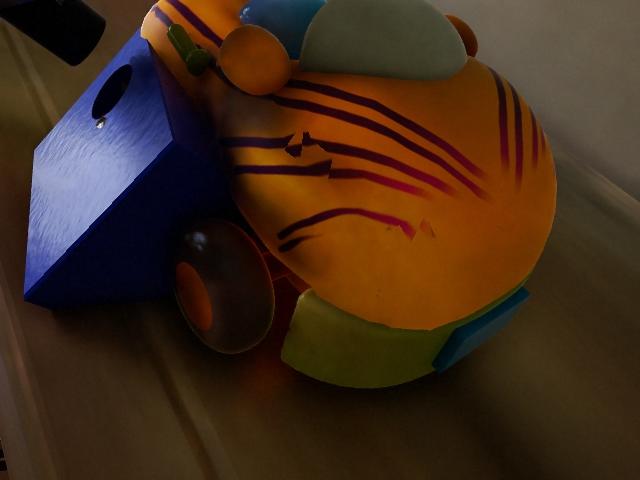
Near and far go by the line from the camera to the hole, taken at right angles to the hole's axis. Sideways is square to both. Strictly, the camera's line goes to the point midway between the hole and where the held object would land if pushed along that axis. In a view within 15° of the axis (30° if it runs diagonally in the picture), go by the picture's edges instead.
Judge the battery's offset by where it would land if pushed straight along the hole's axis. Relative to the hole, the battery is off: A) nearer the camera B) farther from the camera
B
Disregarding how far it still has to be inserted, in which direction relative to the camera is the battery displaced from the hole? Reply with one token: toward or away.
away
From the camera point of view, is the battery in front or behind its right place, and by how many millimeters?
Behind, 4.4 mm
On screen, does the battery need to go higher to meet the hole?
No
